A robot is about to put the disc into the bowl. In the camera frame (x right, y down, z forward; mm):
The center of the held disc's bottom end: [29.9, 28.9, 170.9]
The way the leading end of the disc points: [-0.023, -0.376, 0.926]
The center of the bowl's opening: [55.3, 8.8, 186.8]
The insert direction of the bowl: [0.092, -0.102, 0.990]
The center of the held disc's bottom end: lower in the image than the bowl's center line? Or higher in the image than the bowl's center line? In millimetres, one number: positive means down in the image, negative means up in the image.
+18.4

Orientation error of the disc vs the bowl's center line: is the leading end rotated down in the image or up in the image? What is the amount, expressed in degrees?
Up, 16.2°

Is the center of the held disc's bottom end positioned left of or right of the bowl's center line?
Left

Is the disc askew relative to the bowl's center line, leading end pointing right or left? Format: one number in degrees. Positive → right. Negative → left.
-6.4
